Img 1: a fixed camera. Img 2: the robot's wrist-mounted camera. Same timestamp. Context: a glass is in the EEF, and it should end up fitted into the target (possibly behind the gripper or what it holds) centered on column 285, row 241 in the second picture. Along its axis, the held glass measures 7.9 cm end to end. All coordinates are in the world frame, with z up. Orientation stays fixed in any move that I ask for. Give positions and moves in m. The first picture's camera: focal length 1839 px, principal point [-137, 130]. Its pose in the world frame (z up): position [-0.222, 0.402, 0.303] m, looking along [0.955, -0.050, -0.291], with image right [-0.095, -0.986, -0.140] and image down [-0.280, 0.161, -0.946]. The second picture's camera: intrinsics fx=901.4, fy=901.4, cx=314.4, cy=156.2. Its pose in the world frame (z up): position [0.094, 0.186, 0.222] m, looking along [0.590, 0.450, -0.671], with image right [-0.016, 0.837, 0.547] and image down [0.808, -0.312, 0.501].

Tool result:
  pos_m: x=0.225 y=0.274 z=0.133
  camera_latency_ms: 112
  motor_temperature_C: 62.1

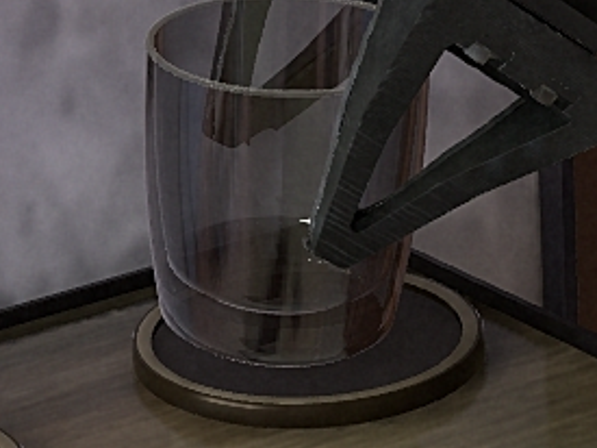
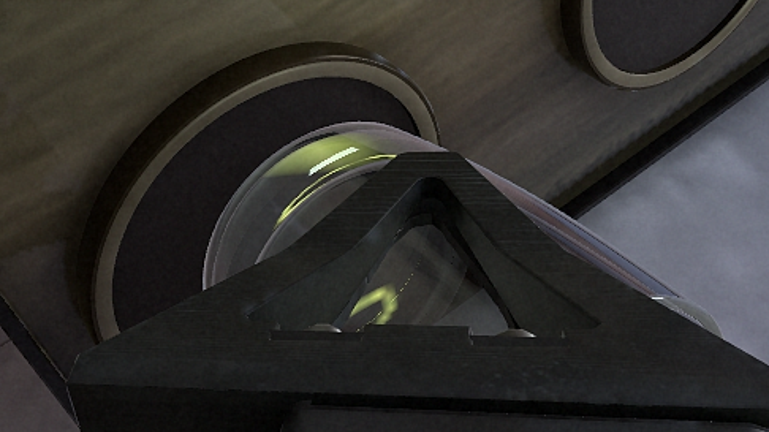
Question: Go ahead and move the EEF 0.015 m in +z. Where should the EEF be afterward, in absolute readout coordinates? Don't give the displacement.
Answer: x=0.225 y=0.274 z=0.148
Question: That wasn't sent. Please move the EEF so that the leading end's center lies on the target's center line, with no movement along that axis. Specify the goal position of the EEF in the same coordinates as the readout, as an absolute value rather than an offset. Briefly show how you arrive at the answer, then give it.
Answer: Now at x=0.225 y=0.274 z=0.133
Move by x=0.000 y=-0.007 z=0.000
x: 0.225 + 0.000 = 0.225
y: 0.274 - 0.007 = 0.267
z: 0.133 + 0.000 = 0.133
Answer: x=0.225 y=0.267 z=0.133
